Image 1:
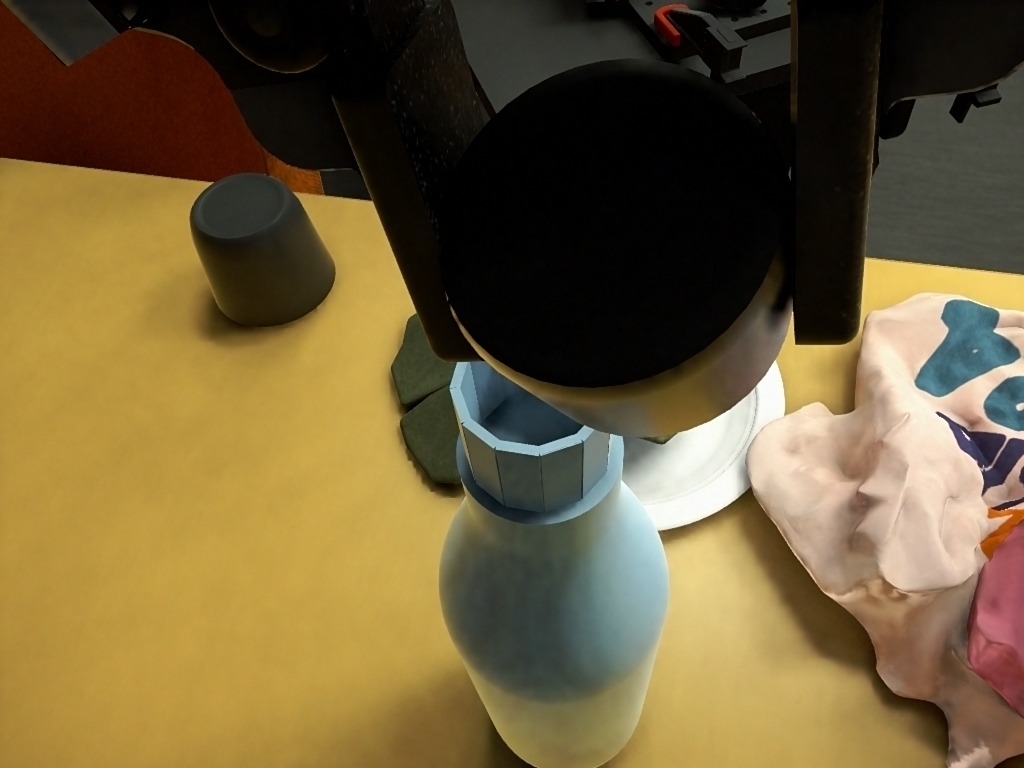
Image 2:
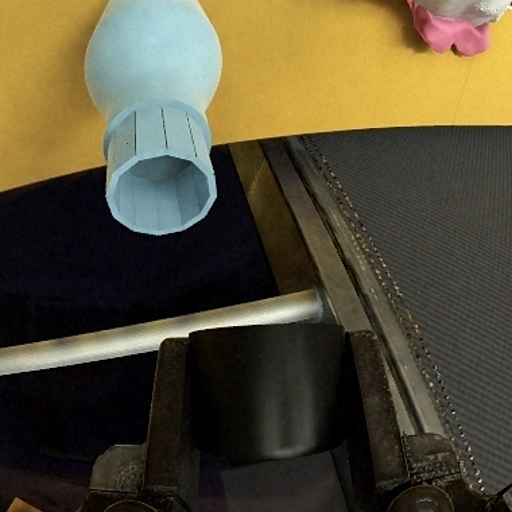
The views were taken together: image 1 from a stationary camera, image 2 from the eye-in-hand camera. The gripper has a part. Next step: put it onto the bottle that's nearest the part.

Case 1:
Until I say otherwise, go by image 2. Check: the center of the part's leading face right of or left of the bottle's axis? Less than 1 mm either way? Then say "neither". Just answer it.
Right
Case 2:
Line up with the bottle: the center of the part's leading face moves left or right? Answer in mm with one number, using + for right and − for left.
-18.8
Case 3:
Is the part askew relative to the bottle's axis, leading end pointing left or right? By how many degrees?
Right, 11 degrees
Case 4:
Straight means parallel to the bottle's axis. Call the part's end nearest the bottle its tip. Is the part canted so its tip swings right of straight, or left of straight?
Right
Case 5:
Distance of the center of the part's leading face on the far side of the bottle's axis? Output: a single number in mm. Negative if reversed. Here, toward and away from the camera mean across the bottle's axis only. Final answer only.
12.2
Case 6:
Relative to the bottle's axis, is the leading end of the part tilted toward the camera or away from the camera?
Toward
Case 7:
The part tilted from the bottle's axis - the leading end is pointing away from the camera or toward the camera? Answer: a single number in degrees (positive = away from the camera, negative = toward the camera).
-23
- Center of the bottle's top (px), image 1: (533, 381)
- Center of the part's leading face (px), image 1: (644, 299)
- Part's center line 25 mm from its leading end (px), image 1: (605, 228)
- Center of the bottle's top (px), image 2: (162, 196)
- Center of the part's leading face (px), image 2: (266, 331)
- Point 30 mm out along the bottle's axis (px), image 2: (172, 280)
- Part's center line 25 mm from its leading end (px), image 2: (270, 434)
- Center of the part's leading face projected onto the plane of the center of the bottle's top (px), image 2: (231, 212)
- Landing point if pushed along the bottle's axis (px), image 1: (626, 449)
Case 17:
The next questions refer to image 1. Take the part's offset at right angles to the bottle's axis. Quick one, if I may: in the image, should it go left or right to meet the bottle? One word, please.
left
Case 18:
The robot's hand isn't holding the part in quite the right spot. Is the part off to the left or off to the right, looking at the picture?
It's off to the right.
